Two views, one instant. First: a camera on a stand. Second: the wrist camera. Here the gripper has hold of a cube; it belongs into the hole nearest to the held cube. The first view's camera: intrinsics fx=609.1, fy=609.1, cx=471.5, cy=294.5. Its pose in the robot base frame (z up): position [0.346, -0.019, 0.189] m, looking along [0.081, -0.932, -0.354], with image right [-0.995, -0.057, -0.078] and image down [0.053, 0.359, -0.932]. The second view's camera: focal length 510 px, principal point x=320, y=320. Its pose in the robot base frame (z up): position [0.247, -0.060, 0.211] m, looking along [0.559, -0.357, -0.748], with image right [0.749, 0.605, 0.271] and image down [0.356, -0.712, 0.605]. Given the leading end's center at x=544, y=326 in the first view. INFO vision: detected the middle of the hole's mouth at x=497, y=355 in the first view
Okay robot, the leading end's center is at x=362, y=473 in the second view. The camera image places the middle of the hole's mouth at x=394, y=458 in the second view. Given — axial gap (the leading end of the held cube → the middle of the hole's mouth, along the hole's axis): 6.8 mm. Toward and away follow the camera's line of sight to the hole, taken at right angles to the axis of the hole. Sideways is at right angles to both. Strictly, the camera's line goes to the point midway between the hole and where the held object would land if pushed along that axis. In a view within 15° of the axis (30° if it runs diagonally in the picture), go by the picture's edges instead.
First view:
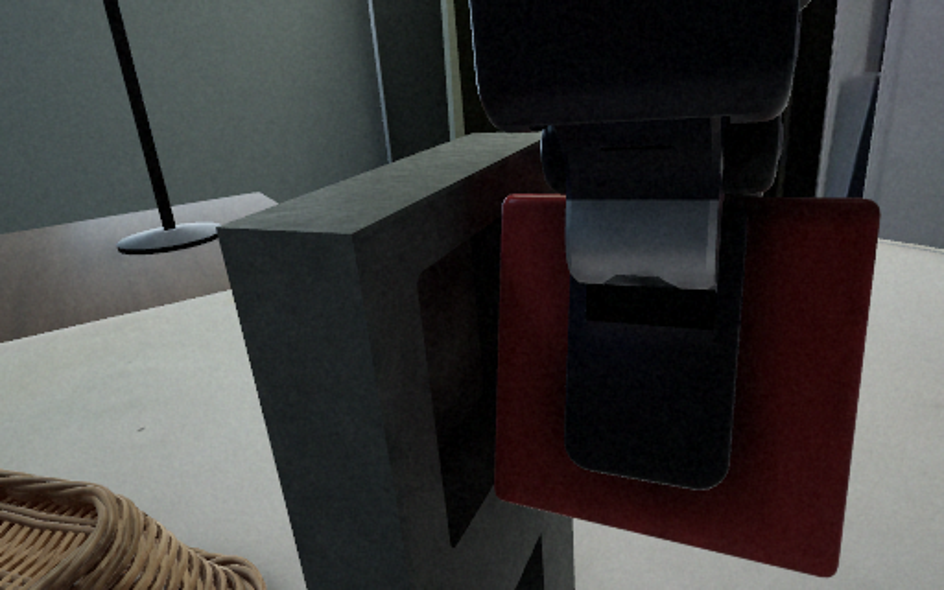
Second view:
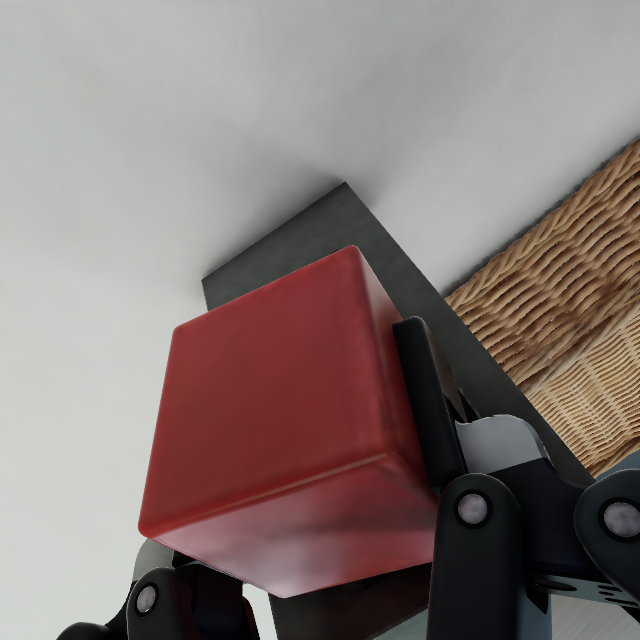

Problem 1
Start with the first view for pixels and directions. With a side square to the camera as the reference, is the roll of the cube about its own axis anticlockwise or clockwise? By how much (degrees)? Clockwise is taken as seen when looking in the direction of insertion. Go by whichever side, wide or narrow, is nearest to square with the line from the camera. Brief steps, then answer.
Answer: Across its leading end, its midline runs from x=539, y=448 to x=549, y=196
Square to the camera, that would run from x=530, y=455 to x=557, y=200
So it's rolled about 12° anticlockwise
So: Anticlockwise, 12 degrees
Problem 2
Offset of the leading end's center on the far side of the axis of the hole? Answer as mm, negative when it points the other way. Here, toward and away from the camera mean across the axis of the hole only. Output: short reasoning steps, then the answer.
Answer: The first view: leading end at x=544, y=326, hole at x=497, y=355
The second view: leading end at x=362, y=473, hole at x=394, y=458
Let g be the gap along the axis, d the offset away from the first view's camera, and s the offset downward in the first view
s ≈ -6.5 mm
In the first view it looks 8.3 mm out along the axis: 0.93 g + 0.37 d + 0.01 s = 8.3
In the second view it looks -8.6 mm across the axis (right is positive): -0.74 d + 0.67 s = -8.6
Solving: g = 6.7 mm, d = 5.7 mm
So: 5.7
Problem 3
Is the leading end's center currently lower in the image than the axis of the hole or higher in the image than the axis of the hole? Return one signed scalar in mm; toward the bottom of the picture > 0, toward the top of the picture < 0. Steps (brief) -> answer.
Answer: Leading end at x=544, y=326, hole at x=497, y=355
Gap along the axis ≈ 6.8 mm
Pushed straight in, it lands at x=511, y=323
Its miss has a component of 33.4 px toward the top of the picture
Scale that way ≈ 5.16 px/mm
Offset = 33.4 / 5.16 = 6.5 mm
So: -6.5
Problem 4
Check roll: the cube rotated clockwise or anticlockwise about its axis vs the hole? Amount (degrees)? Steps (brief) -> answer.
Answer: Across its leading end, its midline runs from x=539, y=448 to x=549, y=196
Matched to the hole, that would run from x=549, y=434 to x=538, y=200
So it's rolled about 15° clockwise
So: Clockwise, 15 degrees
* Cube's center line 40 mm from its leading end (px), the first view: x=773, y=351
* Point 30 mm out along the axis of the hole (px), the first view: x=660, y=377
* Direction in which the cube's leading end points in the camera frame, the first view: [-0.90, -0.08, 0.42]
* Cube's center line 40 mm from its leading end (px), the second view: x=280, y=395
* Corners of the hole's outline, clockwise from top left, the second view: x=293, y=435, x=432, y=347, x=535, y=491, x=347, y=600
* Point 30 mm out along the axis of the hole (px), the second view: x=344, y=404
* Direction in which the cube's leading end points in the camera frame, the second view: [0.47, 0.59, 0.65]
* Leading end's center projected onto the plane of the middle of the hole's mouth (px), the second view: x=373, y=483
